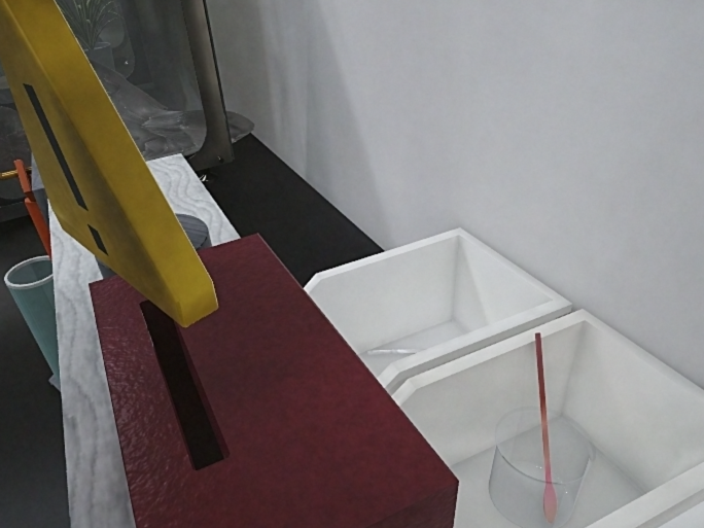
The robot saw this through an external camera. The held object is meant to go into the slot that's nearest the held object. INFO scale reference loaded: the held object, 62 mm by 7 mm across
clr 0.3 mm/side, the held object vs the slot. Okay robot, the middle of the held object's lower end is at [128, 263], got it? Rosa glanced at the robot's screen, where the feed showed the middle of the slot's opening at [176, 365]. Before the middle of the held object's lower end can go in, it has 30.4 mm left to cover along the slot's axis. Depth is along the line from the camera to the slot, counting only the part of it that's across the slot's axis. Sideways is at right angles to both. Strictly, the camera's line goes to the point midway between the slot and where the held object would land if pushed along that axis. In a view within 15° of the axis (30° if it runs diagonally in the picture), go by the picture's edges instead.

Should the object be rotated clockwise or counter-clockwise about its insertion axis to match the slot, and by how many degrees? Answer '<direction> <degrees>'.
clockwise 16

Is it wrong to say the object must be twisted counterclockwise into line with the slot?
Yes

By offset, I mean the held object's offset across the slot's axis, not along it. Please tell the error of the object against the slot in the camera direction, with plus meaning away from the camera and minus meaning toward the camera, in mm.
-0.7 mm

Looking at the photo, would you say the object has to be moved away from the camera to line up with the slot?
Yes

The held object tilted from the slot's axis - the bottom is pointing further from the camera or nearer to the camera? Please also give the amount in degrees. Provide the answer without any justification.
nearer, 3°
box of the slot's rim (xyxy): [138, 294, 231, 472]
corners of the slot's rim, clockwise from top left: [138, 302], [165, 294], [231, 456], [193, 472]
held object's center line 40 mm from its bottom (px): [37, 52]
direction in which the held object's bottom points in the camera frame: [0.16, 0.81, 0.57]
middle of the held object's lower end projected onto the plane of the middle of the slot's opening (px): [166, 371]
